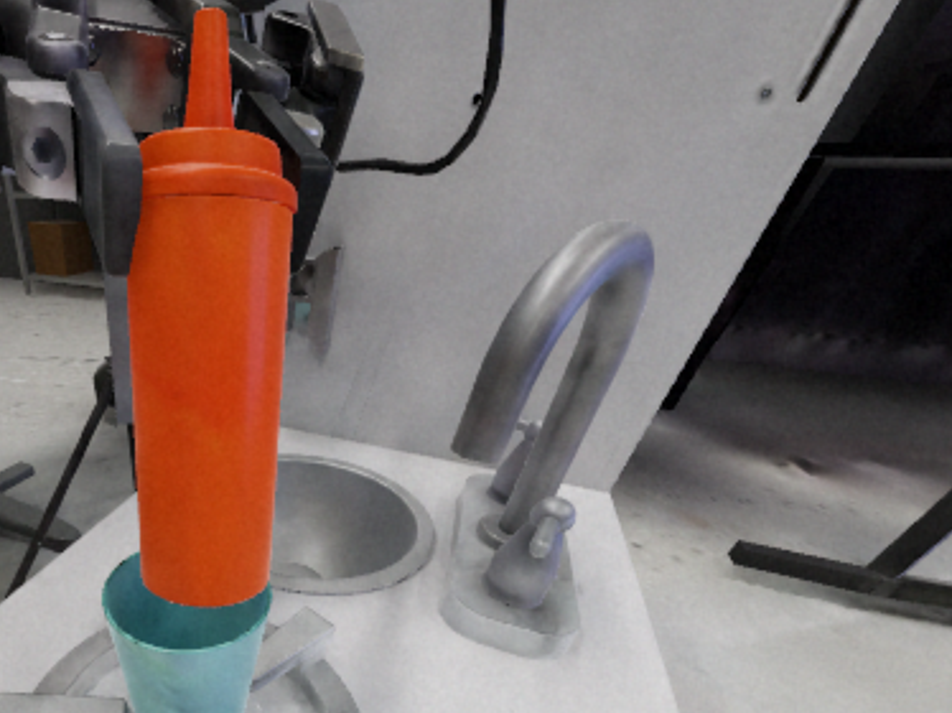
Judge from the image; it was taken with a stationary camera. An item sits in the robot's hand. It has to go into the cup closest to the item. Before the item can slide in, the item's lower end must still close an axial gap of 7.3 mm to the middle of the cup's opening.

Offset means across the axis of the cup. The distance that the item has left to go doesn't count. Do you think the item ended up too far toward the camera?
Yes
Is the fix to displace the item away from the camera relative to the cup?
Yes
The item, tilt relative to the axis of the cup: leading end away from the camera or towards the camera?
Towards
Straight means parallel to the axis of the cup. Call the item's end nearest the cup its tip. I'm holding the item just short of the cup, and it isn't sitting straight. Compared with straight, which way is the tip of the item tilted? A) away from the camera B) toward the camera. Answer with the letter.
B
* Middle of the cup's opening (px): (187, 589)
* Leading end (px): (205, 575)
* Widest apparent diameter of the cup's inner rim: 161 px
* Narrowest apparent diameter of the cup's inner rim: 107 px
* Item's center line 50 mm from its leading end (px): (207, 384)
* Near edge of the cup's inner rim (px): (186, 650)
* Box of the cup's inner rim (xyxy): [106, 542, 267, 649]
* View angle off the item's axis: 62°
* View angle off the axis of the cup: 49°
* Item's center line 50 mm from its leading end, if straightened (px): (208, 395)
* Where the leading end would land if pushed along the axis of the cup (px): (205, 595)
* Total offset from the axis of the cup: 6 mm
